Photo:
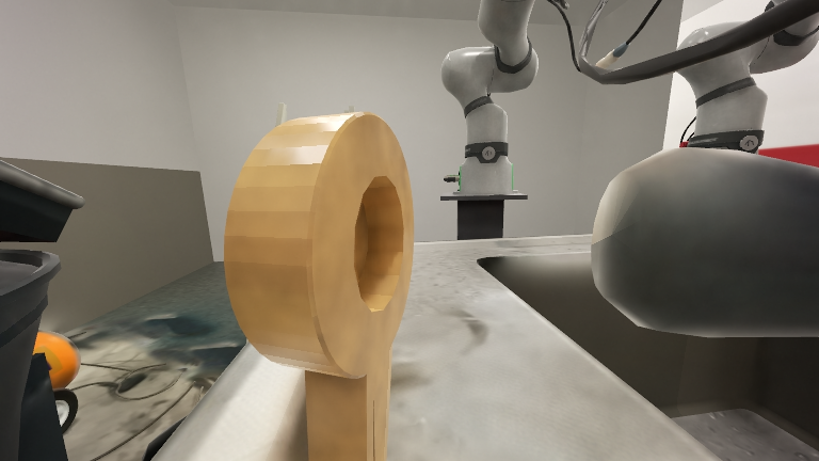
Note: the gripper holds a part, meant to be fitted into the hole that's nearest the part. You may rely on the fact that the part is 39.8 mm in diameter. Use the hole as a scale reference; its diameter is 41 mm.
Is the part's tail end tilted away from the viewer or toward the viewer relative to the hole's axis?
toward
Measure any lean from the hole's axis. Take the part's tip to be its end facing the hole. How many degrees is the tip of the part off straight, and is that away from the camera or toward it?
4°, away from the camera
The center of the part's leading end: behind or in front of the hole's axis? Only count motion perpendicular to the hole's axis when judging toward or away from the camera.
in front
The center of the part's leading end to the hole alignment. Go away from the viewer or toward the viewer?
away
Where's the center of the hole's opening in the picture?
[384, 242]
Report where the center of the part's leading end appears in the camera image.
[611, 234]
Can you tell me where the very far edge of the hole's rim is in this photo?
[403, 242]
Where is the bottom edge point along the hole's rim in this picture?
[382, 310]
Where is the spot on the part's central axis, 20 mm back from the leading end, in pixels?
[726, 246]
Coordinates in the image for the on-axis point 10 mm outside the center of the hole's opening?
[416, 244]
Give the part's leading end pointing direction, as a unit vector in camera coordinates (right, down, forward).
[-0.93, -0.12, 0.34]
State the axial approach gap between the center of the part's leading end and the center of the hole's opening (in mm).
57.8 mm
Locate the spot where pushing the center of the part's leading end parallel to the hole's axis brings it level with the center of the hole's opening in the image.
[380, 229]
